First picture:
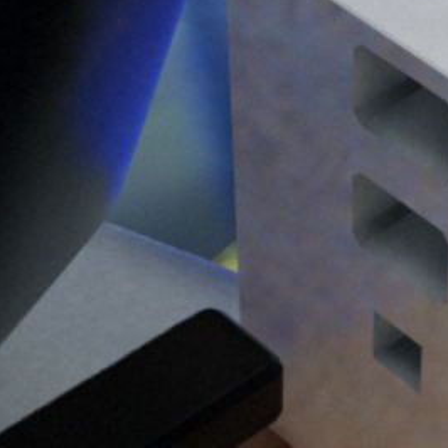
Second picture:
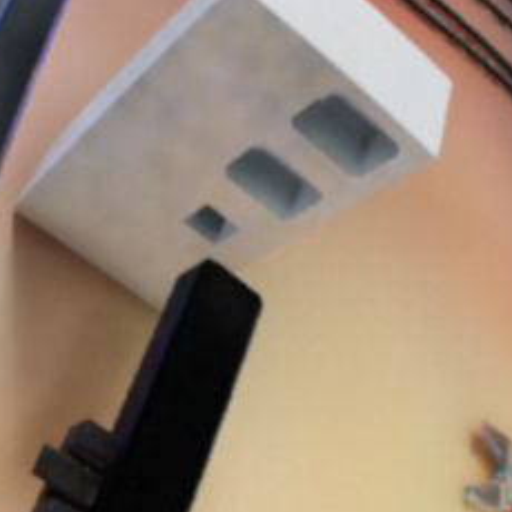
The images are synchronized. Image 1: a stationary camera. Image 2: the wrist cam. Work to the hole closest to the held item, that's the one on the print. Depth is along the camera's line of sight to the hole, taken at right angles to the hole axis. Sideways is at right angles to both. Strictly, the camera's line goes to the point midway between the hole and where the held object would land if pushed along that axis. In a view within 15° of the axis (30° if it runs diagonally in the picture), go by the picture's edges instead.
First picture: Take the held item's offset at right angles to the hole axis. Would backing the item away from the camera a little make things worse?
Yes
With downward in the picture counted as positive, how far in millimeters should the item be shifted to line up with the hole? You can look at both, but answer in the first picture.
-2.1 mm
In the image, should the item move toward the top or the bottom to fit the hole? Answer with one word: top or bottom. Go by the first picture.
top
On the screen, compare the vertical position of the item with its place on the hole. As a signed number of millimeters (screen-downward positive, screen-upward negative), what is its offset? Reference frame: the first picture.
+2.1 mm
